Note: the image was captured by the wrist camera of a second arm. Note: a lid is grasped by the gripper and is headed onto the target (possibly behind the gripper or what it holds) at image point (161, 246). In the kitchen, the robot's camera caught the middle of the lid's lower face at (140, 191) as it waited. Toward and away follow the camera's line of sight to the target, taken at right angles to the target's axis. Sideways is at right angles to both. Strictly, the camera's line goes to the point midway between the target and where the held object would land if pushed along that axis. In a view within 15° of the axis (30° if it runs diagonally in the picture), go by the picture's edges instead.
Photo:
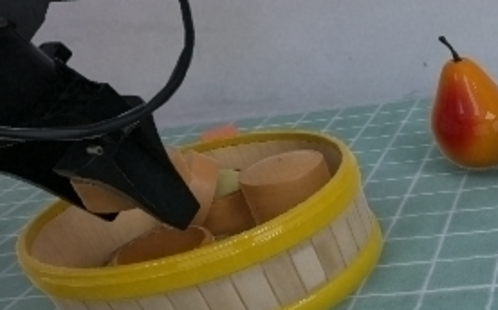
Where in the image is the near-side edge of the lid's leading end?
(149, 205)
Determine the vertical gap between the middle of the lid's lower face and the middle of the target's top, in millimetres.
34.8
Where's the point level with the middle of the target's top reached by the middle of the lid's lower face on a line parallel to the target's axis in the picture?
(170, 241)
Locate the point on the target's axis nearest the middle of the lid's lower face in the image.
(131, 196)
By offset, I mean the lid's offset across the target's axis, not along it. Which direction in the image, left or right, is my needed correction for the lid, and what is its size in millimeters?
Left, 6.1 mm
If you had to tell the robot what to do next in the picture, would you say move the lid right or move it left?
I'd say move it left.
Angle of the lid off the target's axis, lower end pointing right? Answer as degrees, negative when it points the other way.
-1
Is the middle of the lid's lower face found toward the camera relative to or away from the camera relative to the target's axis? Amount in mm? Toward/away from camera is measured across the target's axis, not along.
Hard to tell from this view: somewhere between 4.0 mm toward and 9.0 mm away. I'd look again from closer, or from another side.
